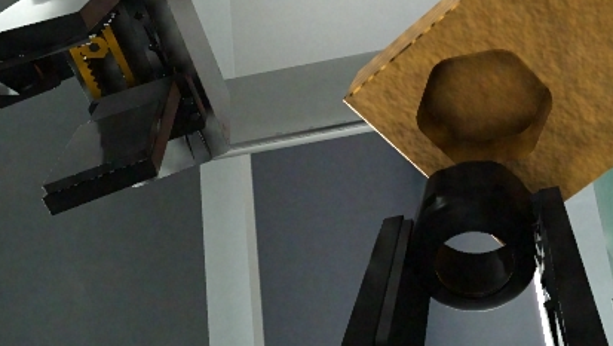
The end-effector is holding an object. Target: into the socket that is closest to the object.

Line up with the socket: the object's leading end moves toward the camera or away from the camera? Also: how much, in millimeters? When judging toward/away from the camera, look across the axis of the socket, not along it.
toward, 32 mm
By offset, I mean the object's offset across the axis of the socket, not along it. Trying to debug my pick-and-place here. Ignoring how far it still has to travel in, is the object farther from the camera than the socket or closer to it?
Farther
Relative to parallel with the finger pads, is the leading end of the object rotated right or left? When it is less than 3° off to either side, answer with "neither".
neither
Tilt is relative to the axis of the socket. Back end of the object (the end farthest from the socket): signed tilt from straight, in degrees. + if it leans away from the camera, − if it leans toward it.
-3.9°
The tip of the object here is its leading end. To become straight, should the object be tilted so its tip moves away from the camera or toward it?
It should be tilted so its tip moves toward the camera.
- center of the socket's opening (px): (484, 110)
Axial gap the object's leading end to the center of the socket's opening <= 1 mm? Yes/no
no
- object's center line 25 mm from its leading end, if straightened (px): (474, 268)
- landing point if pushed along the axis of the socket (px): (476, 190)
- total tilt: 3.9°
